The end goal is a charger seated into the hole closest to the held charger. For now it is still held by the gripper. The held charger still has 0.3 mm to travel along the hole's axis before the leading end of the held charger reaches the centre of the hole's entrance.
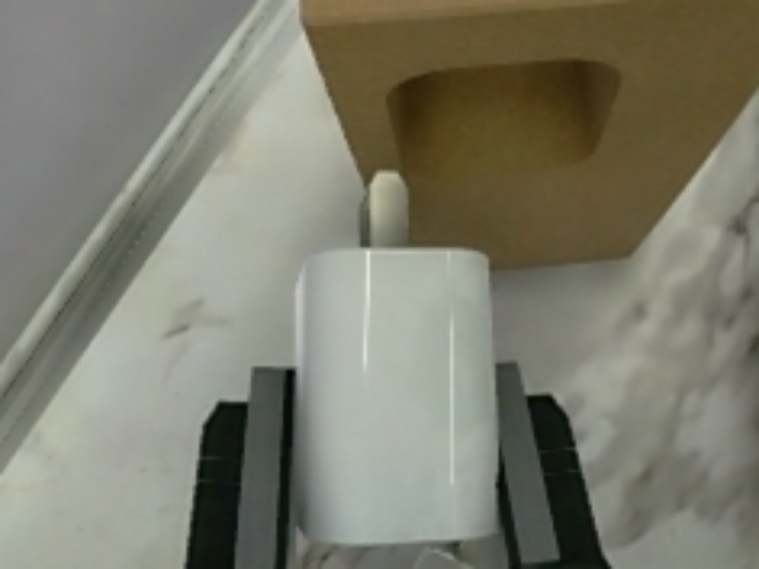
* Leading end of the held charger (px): (381, 183)
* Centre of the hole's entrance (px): (501, 129)
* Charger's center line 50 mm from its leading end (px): (388, 483)
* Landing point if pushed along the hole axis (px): (381, 181)
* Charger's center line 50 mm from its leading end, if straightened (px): (390, 482)
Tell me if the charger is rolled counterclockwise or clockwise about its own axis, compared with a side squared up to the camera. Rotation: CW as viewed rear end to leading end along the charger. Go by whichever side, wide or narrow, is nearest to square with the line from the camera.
Clockwise
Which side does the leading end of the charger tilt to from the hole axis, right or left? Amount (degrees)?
0°
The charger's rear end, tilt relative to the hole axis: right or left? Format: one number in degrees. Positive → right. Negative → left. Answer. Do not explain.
0
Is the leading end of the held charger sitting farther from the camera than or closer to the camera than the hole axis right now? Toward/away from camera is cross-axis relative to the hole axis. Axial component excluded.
Farther
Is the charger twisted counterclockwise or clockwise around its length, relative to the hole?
Clockwise
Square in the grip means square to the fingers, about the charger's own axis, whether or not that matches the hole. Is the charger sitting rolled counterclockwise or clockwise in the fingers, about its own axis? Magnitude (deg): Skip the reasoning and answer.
Clockwise, 5°
